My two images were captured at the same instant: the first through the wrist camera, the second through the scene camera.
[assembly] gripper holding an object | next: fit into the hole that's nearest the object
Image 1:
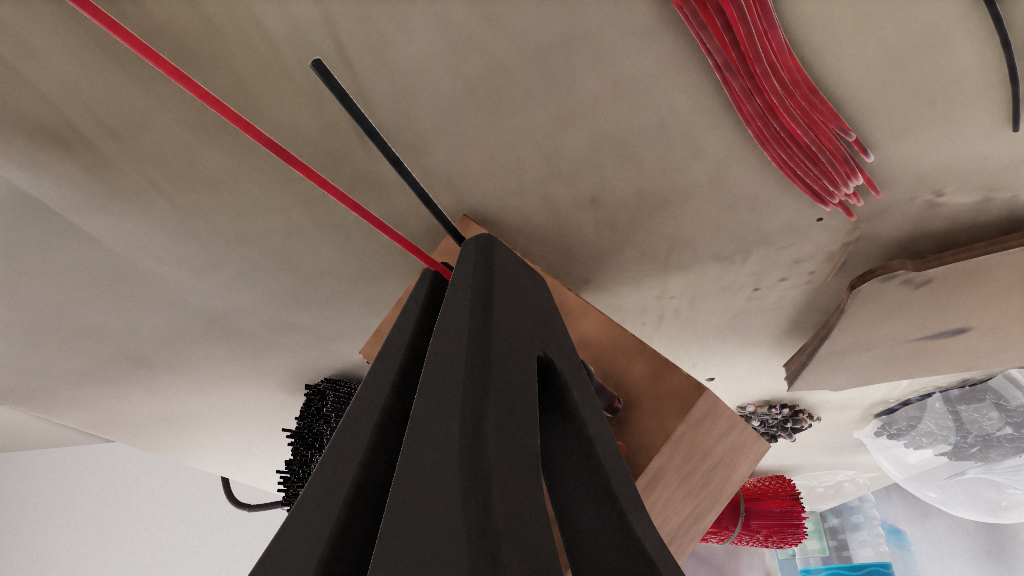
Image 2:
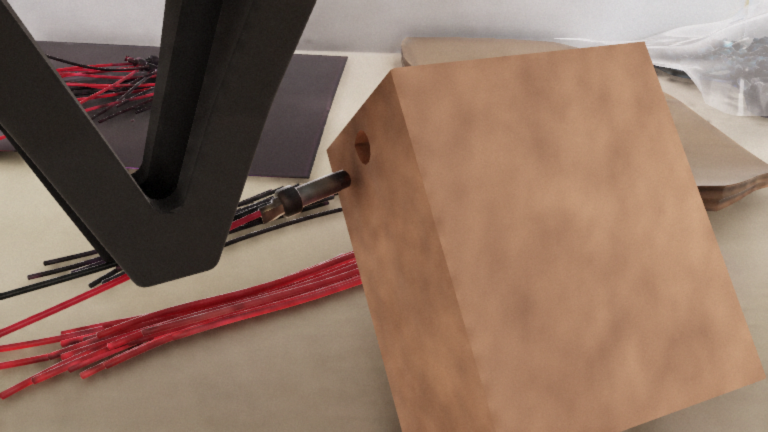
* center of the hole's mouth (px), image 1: (607,456)
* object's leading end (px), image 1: (614,407)
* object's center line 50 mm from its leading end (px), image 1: (412,244)
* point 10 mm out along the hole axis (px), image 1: (582,446)
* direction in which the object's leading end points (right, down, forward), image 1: [0.57, 0.50, 0.65]
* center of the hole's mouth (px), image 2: (362,146)
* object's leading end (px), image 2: (348,177)
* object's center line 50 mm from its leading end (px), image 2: (94,281)
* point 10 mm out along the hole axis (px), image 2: (312,154)
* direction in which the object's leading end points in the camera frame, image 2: [0.85, -0.37, 0.37]
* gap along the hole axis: 1.5 mm
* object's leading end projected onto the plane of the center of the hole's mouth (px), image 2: (355,176)
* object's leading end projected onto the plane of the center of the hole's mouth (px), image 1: (618,409)
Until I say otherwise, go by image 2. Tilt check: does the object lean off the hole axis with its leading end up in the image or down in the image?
up
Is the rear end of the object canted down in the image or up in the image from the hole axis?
down
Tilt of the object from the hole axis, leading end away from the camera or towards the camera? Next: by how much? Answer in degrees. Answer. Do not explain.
0°
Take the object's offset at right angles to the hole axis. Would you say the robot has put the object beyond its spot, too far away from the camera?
Yes
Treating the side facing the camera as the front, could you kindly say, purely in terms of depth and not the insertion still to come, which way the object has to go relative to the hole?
Toward the front
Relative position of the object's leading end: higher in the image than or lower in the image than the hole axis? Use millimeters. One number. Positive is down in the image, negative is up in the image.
5.3
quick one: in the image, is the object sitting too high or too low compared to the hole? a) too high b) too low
b
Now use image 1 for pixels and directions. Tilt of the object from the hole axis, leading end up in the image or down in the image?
down
